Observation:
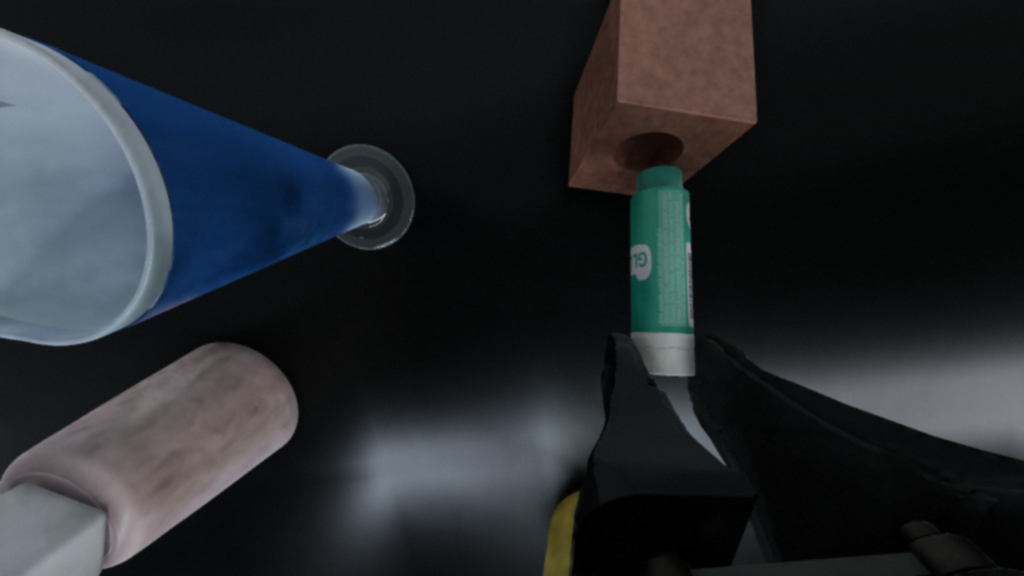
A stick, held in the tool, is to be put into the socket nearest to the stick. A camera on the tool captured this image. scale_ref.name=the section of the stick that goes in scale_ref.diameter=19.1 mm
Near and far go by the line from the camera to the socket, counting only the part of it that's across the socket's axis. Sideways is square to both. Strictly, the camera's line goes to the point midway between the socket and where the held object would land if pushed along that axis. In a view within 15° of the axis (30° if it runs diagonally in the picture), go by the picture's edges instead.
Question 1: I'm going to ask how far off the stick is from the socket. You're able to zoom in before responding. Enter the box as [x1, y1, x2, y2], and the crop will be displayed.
[540, 40, 870, 370]
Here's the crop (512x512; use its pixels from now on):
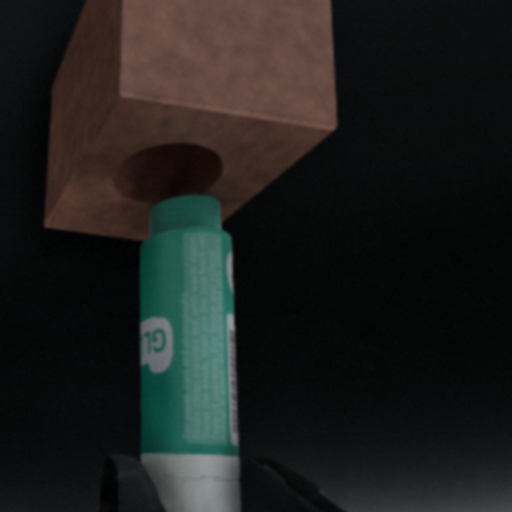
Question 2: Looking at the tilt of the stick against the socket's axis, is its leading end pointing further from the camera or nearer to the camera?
nearer
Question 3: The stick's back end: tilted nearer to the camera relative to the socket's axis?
no
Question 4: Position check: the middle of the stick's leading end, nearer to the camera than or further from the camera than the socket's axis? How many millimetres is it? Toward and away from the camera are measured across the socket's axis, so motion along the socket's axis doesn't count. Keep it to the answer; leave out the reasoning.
13.3 mm further
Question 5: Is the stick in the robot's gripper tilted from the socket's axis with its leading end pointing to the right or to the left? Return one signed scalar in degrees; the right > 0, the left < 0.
-1
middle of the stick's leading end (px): x=183, y=210
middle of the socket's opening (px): x=166, y=175
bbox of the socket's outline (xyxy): [112, 143, 223, 202]
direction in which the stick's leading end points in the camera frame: [0.04, -0.99, 0.15]
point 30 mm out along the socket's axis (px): x=163, y=312
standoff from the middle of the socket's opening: 1.1 mm
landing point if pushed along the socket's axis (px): x=183, y=206
